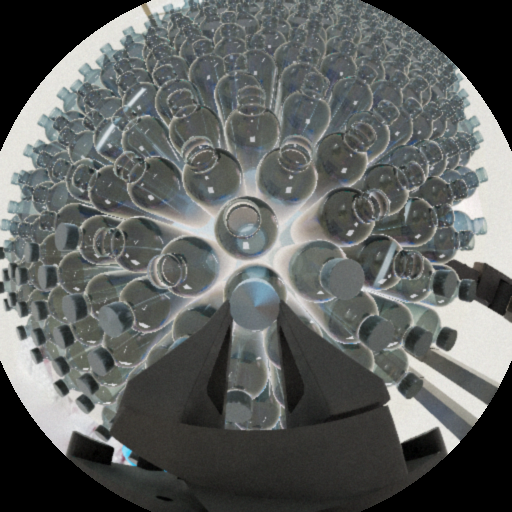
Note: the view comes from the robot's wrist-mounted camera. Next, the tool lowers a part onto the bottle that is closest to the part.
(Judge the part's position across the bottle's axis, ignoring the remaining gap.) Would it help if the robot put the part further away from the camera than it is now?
Yes

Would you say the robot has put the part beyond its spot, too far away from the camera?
No
